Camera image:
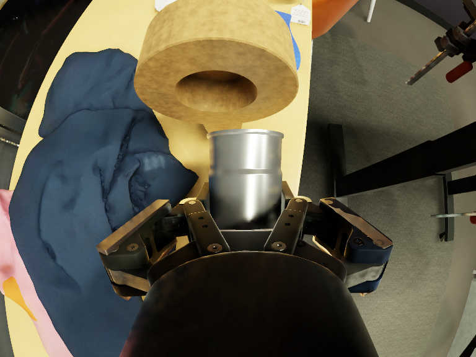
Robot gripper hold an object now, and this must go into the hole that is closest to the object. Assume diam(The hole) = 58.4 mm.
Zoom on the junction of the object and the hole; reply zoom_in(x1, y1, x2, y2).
zoom_in(120, 50, 390, 320)
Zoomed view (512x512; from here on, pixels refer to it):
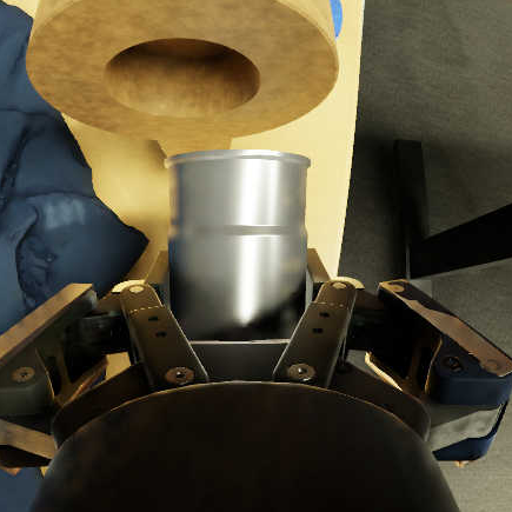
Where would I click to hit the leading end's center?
(237, 161)
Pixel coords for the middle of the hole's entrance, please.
(181, 84)
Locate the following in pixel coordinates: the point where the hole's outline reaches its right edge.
(260, 85)
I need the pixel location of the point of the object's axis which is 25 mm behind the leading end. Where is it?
(237, 224)
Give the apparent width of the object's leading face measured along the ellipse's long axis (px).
146
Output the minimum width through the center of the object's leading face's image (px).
21
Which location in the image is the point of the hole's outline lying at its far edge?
(185, 117)
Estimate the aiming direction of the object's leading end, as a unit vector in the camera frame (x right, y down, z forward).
[0.00, -1.00, -0.05]
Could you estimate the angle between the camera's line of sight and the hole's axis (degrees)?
60
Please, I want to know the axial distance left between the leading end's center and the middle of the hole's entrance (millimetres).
23.2
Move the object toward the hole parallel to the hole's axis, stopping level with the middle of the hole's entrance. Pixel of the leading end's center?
(237, 109)
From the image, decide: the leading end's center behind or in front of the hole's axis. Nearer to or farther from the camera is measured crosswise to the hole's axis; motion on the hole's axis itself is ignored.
Behind
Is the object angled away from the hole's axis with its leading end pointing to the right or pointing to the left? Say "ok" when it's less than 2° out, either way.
ok
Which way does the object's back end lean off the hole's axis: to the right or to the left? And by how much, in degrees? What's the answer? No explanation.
0°
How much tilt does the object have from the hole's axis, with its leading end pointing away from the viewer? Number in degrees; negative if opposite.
-12
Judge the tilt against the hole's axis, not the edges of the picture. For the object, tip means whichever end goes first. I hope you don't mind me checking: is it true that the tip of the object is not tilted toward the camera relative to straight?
No
